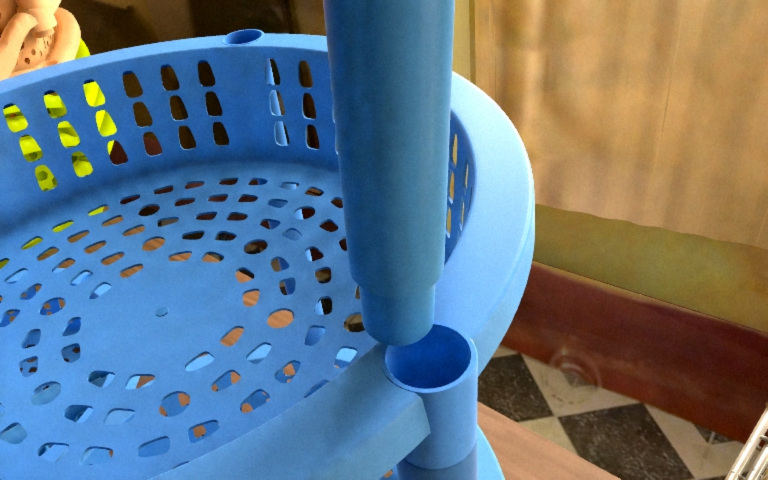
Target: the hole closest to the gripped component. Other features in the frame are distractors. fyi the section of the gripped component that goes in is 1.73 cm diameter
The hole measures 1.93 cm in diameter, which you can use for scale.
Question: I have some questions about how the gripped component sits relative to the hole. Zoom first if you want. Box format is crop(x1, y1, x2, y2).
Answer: crop(220, 70, 630, 480)
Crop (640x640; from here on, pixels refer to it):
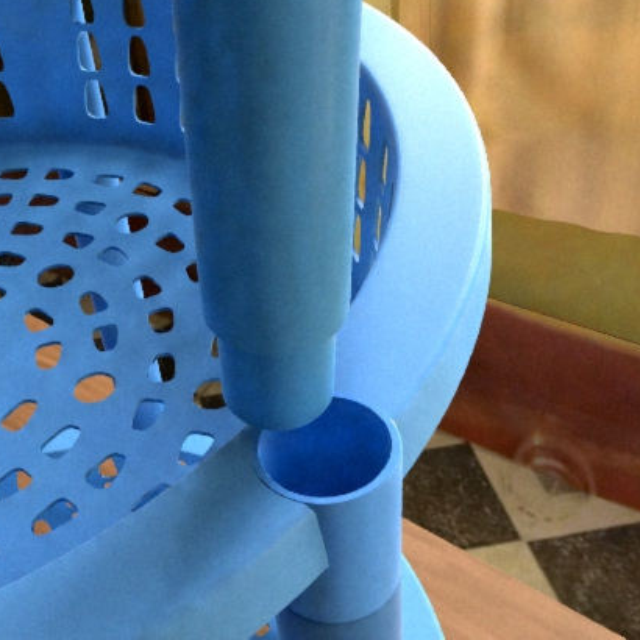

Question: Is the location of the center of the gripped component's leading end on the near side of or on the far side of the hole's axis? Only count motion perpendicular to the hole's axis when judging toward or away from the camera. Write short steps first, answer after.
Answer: Lower end at [277, 389], hole at [324, 444]
Gap along the axis ≈ 3.2 mm
Pushed straight in, it lands at [279, 404]
Its miss has a component of 44.4 px to the far side
Scale that way ≈ 4.8 px/mm
Offset = 44.4 / 4.8 = 9.2 mm
So: Far side

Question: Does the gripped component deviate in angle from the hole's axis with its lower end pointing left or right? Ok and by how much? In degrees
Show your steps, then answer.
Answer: Lower end at [277, 389]
50 mm back along its center line: [270, 113]
If it were straight, that would be at [243, 102]
The difference has a component of 25.6 px right
At about 8.11 px/mm, that's 25.6 / 8.11 = 3.2 mm
Its top leans asin(3.2 / 50) = 4° that way, so its lower end points left
So: Left, 4°

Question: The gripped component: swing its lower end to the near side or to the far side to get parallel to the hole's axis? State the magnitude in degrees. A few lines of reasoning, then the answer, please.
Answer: Lower end at [277, 389]
50 mm back along its center line: [270, 113]
If it were straight, that would be at [243, 102]
The difference has a component of 12.6 px to the near side
At about 3.92 px/mm, that's 12.6 / 3.92 = 3.2 mm
Its top leans asin(3.2 / 50) = 4° that way, so its lower end points to the far side
So: Near side, 4°

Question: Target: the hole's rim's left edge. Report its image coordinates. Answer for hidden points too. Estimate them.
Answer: [259, 450]

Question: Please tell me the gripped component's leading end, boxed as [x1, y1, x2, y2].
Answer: [222, 349, 333, 433]

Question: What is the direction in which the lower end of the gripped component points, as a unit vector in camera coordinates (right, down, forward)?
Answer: [0.03, 0.75, 0.66]

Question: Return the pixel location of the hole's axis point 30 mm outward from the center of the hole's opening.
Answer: [310, 288]
